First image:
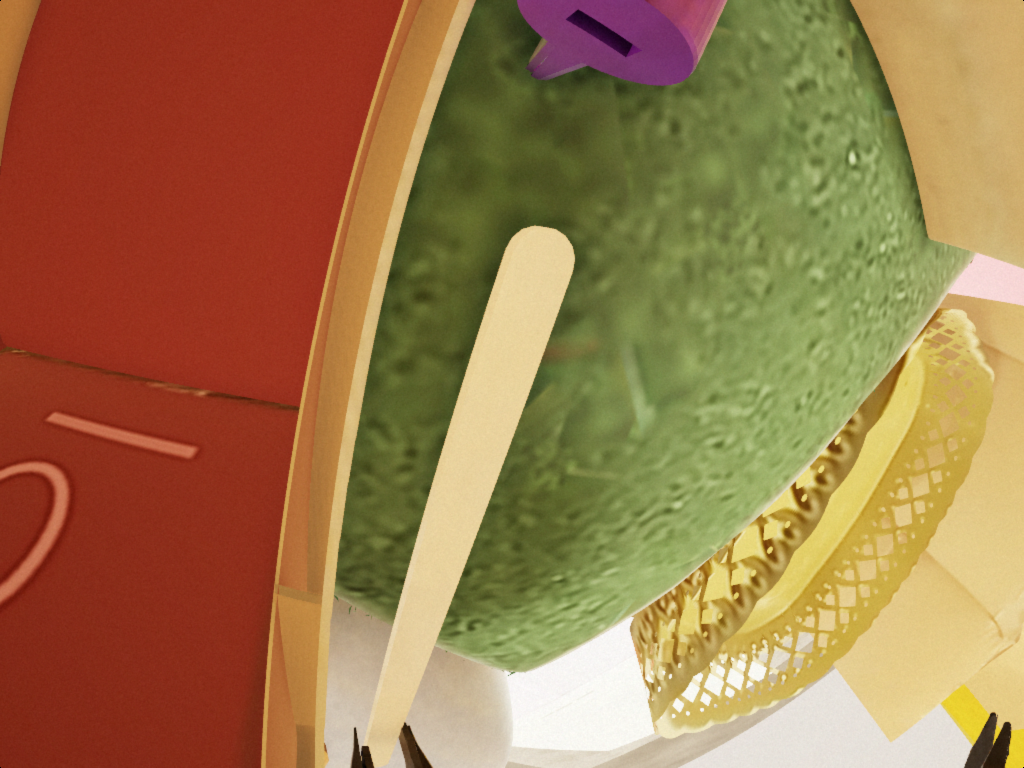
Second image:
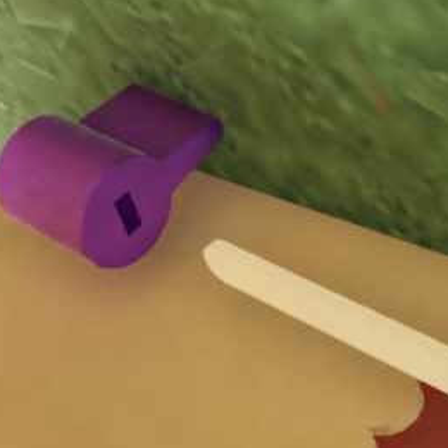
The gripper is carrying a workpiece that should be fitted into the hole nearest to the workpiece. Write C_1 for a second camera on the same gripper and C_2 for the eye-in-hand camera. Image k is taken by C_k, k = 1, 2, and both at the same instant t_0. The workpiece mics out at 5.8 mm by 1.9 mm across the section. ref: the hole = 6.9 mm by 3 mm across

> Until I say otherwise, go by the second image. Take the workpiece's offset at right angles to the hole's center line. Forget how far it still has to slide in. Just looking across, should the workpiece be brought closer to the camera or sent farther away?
farther away
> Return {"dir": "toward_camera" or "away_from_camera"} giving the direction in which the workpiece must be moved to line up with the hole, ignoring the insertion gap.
{"dir": "away_from_camera"}
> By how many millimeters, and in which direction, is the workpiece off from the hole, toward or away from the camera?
3.6 mm toward the camera
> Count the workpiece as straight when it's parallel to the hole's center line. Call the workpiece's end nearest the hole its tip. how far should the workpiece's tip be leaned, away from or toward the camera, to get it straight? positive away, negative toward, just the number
-7°
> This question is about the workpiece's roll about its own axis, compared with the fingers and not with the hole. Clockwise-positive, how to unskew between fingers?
-3°
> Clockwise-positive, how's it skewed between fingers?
+3°
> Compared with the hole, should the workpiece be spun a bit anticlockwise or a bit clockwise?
anticlockwise
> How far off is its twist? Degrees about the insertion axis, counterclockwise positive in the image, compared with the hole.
-3
